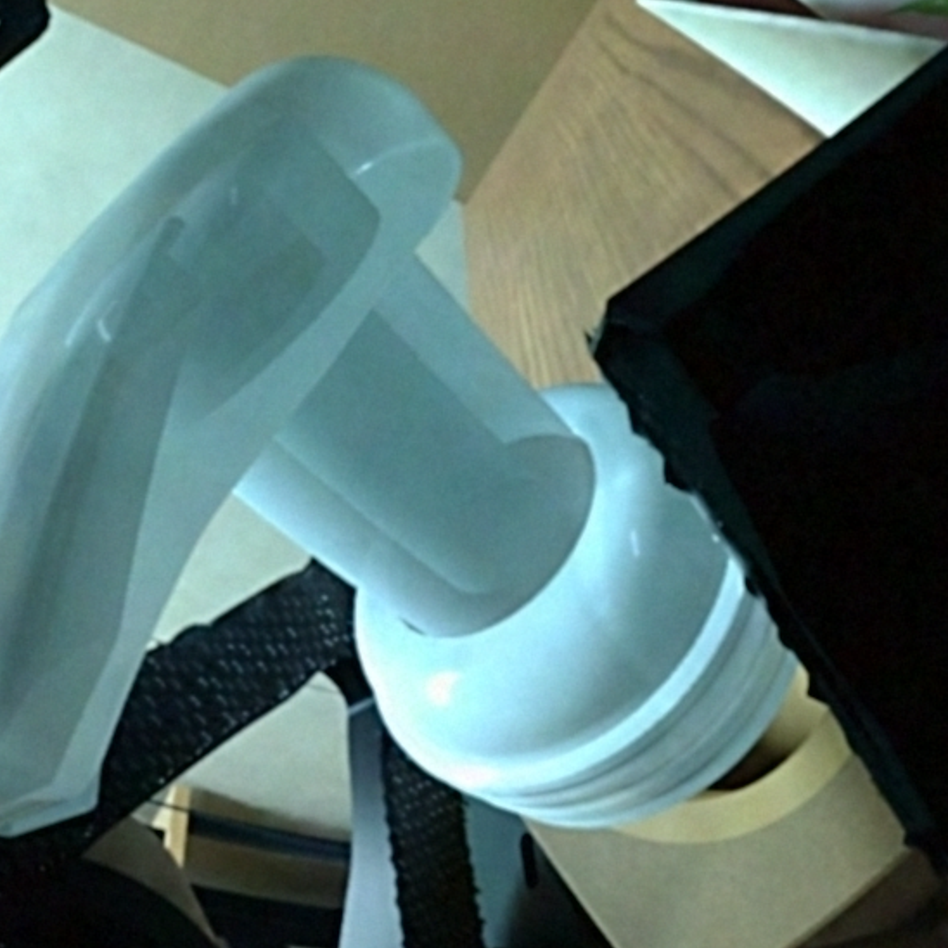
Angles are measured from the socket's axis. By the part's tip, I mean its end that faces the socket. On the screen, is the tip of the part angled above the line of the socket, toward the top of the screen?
No

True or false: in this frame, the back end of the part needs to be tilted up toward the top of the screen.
False

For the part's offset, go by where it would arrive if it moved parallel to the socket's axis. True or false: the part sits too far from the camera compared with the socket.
False

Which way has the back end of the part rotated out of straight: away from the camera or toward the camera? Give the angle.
Away from the camera, 9°

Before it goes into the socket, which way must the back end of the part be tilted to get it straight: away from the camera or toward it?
The back end must be tilted 9° toward the camera.

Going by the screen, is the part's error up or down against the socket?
The error is down on the screen.
